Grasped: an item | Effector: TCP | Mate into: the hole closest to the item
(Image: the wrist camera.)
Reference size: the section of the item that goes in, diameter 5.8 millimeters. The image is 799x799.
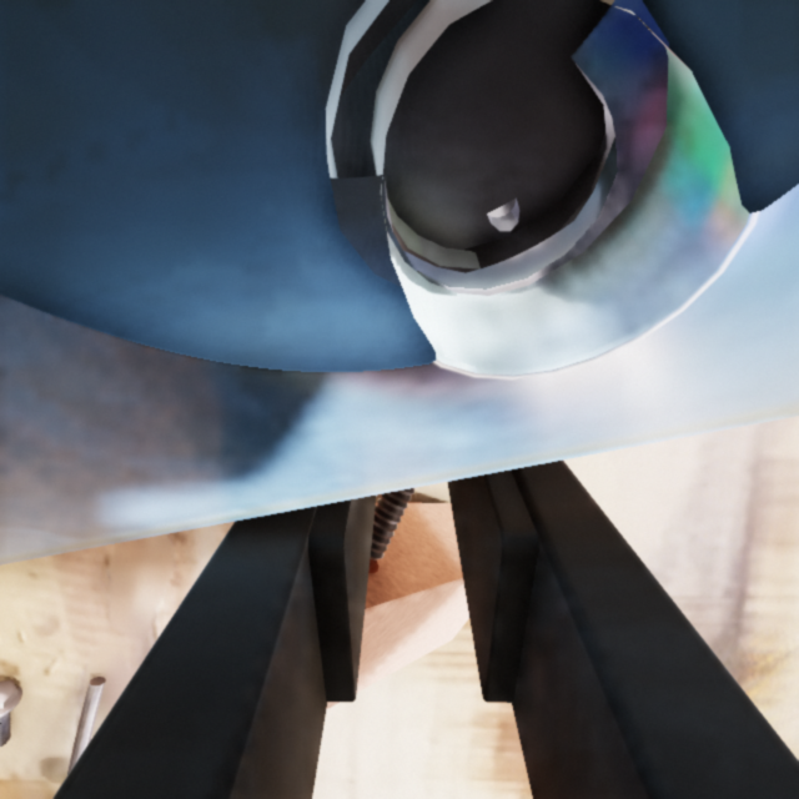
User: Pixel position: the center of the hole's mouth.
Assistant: (363, 559)
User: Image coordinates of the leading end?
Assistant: (368, 553)
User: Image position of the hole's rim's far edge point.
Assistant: (369, 552)
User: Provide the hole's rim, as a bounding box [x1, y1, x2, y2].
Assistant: [349, 546, 378, 573]
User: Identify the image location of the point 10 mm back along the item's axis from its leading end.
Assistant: (391, 506)
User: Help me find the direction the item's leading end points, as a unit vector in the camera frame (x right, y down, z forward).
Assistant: [-0.43, 0.90, 0.02]
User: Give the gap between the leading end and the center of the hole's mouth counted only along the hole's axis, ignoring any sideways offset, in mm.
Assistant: 0.6 mm
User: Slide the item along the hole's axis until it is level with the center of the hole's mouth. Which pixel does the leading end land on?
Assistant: (366, 555)
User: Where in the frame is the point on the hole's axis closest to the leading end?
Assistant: (365, 557)
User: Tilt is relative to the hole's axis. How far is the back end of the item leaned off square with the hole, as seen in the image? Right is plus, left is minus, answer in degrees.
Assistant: -9°
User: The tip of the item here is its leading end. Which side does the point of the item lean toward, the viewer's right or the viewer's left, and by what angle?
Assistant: The viewer's right, 9°
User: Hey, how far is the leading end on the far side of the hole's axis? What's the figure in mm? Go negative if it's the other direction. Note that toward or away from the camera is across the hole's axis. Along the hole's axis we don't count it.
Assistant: 1.8
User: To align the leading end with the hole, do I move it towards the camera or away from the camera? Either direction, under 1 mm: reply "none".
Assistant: Towards
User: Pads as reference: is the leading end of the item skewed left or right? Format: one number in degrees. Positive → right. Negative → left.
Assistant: -26
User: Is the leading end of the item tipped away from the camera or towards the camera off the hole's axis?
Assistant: Towards
